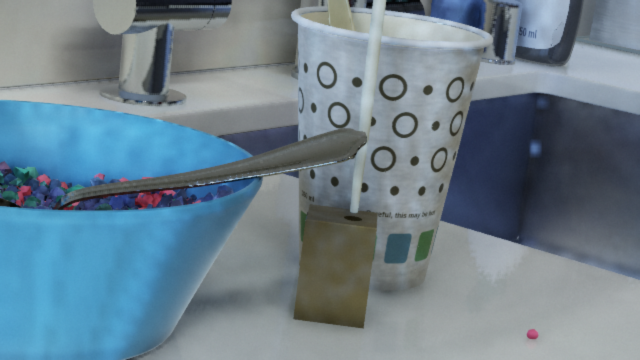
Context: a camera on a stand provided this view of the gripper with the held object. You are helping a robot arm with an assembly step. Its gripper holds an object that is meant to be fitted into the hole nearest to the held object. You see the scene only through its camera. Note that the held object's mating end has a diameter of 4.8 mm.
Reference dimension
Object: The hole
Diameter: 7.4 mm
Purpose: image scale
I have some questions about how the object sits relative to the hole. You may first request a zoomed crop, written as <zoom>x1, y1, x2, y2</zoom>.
<zoom>300, 140, 400, 240</zoom>
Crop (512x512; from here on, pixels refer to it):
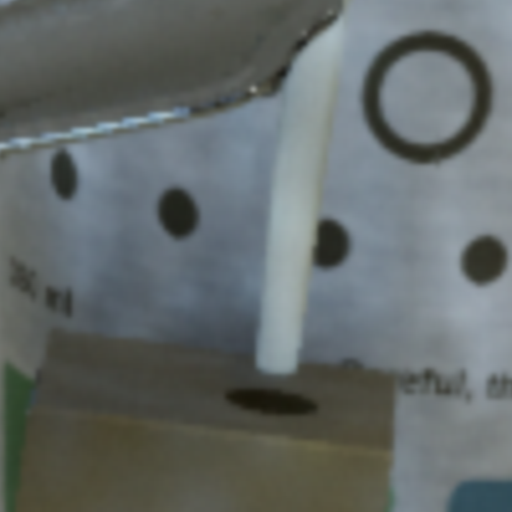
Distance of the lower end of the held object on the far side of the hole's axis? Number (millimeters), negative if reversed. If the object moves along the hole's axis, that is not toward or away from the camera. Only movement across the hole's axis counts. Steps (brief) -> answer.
Lower end at [275, 370], hole at [271, 401]
Gap along the axis ≈ 2.2 mm
Pushed straight in, it lands at [271, 397]
Its miss has a component of 4.8 px to the far side
Scale that way ≈ 3.14 px/mm
Offset = 4.8 / 3.14 = 1.5 mm
Answer: 1.5
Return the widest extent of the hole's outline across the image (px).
94
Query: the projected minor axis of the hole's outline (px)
23
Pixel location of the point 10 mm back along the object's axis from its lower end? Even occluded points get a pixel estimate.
[290, 249]
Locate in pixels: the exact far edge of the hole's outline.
[272, 390]
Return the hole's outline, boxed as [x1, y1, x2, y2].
[224, 388, 318, 415]
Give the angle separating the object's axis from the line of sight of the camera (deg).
76
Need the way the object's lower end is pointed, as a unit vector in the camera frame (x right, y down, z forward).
[-0.11, 0.97, 0.23]
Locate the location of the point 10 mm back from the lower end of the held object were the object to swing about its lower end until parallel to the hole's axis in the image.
[291, 249]
